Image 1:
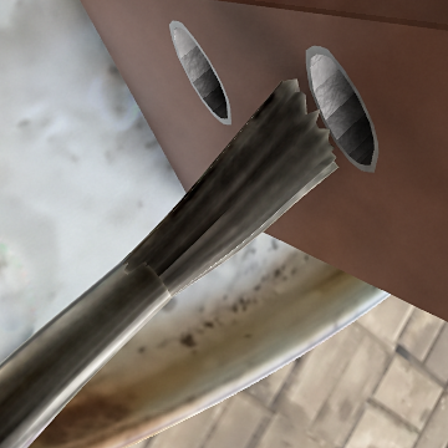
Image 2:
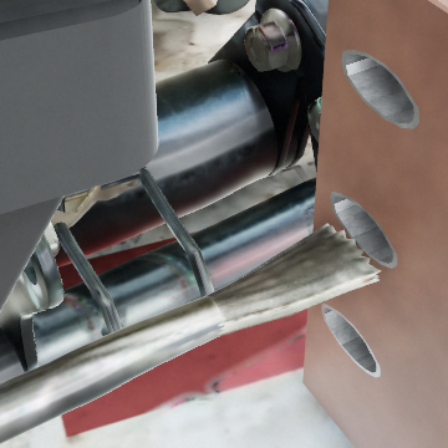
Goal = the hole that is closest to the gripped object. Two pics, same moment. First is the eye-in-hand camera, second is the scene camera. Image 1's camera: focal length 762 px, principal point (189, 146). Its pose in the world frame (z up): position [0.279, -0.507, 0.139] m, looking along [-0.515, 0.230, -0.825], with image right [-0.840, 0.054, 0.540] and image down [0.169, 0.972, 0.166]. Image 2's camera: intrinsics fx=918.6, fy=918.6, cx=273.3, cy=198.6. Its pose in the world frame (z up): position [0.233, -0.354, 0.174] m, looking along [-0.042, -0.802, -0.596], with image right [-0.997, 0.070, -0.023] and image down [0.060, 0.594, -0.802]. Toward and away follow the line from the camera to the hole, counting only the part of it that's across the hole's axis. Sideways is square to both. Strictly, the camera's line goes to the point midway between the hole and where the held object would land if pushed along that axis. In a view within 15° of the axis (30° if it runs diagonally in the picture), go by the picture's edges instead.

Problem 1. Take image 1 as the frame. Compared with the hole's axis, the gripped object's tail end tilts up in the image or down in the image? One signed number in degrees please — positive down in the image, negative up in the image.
-1
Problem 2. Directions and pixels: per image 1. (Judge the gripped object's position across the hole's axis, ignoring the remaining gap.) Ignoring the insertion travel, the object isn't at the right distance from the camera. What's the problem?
It's too far from the camera.
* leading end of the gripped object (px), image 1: (315, 121)
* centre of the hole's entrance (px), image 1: (343, 112)
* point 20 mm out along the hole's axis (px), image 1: (237, 209)
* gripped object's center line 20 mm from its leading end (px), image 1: (209, 214)
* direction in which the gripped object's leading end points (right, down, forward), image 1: [0.72, -0.60, 0.34]
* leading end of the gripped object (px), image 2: (356, 250)
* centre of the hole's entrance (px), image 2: (362, 228)
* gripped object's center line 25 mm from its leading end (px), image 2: (241, 300)
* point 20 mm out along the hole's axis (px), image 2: (272, 267)
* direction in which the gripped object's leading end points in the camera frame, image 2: [0.85, -0.33, 0.41]
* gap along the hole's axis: 1.9 mm
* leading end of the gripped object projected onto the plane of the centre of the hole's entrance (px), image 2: (364, 246)
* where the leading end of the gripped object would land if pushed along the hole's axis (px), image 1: (324, 113)
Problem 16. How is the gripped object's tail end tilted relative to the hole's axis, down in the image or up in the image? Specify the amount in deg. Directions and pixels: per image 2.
0 deg
